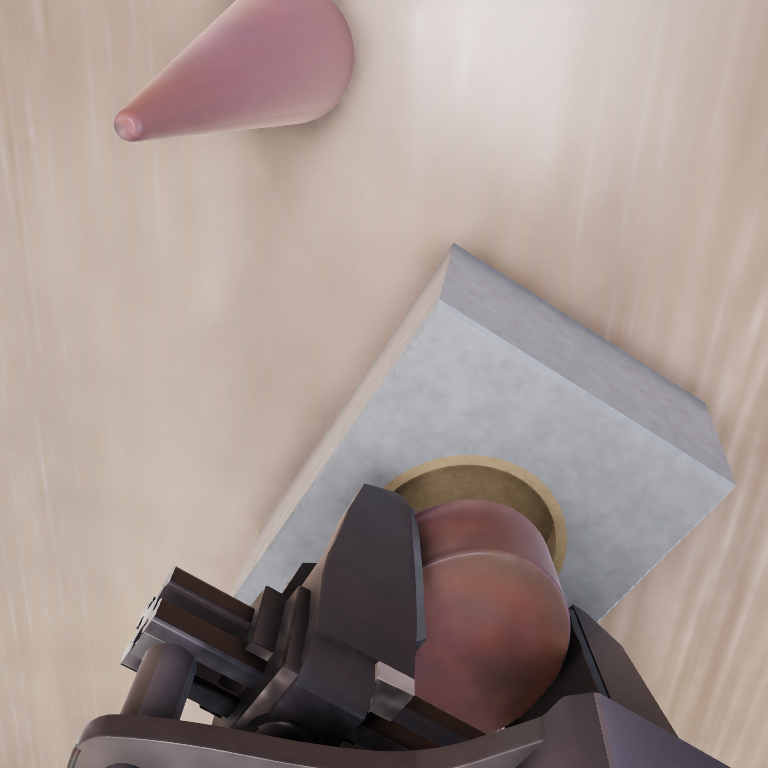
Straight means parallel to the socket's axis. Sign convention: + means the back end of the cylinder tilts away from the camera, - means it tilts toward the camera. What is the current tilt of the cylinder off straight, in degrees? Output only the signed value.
-6
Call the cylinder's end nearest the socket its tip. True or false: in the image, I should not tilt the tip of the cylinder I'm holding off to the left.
True
